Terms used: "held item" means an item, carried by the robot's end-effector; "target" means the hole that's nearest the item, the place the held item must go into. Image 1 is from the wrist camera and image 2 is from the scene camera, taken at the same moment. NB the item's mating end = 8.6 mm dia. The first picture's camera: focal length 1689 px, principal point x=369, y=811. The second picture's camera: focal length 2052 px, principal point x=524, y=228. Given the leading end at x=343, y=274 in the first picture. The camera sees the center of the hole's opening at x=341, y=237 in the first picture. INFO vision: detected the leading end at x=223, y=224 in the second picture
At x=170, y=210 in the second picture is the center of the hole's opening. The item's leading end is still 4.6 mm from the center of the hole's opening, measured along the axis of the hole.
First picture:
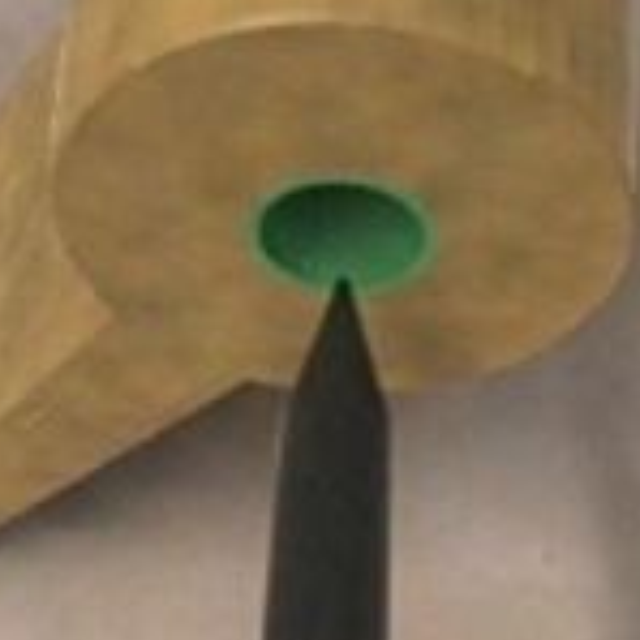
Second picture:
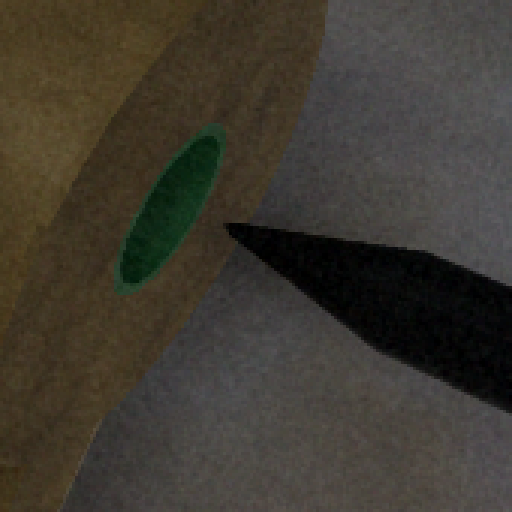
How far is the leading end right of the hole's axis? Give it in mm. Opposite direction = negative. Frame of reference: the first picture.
0.4

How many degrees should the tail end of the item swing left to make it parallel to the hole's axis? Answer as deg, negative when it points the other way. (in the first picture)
0

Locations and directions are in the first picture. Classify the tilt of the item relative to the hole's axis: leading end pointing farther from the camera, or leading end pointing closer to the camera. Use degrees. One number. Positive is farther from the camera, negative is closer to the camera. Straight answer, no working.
12

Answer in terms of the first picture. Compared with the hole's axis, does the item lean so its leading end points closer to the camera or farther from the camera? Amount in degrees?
12° farther

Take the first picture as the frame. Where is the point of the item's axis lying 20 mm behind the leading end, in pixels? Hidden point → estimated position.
x=333, y=472

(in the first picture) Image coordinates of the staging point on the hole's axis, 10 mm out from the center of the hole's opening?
x=335, y=346

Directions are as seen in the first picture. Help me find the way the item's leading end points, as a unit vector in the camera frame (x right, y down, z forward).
[0.03, -0.86, 0.50]

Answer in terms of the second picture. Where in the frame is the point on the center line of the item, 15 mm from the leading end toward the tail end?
x=392, y=298

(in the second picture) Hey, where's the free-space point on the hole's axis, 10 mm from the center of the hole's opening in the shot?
x=280, y=273

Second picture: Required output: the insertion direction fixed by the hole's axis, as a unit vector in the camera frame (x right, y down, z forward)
[-0.86, -0.49, 0.14]

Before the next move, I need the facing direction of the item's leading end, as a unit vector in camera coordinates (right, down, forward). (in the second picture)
[-0.88, -0.36, 0.31]

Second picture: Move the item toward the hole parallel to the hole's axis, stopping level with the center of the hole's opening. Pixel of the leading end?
x=174, y=196

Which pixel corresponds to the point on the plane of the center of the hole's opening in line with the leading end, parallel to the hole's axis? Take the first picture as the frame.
x=346, y=225

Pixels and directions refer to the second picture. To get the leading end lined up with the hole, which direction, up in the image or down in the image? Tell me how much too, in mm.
1.0 mm down

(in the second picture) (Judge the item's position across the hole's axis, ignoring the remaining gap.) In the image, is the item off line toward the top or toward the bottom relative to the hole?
Toward the top

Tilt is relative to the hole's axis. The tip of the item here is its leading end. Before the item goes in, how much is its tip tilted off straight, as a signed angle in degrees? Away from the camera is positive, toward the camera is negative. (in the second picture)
+11°

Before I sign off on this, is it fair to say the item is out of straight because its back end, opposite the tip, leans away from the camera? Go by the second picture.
No
